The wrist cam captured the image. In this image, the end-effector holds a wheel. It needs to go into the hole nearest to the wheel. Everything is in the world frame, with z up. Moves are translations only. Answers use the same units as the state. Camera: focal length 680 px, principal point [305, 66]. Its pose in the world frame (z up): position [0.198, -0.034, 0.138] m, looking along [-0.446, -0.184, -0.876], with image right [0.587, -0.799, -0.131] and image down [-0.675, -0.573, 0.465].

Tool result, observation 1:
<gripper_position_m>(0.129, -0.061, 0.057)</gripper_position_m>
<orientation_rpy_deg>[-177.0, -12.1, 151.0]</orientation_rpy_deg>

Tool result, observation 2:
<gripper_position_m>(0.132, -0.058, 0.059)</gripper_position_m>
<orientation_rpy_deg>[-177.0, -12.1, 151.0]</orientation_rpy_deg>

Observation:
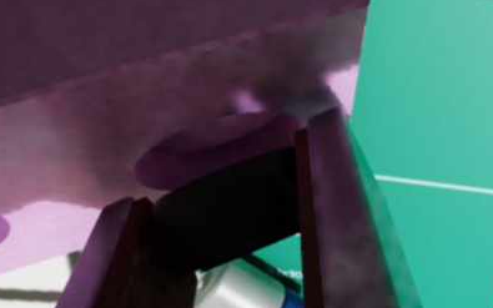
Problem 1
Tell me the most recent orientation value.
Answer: [-177.0, -12.1, 151.0]
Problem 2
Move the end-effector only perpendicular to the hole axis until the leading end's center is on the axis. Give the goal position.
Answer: (0.132, -0.058, 0.059)
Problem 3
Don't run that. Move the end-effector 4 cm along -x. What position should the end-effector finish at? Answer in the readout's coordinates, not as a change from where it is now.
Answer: (0.092, -0.058, 0.059)
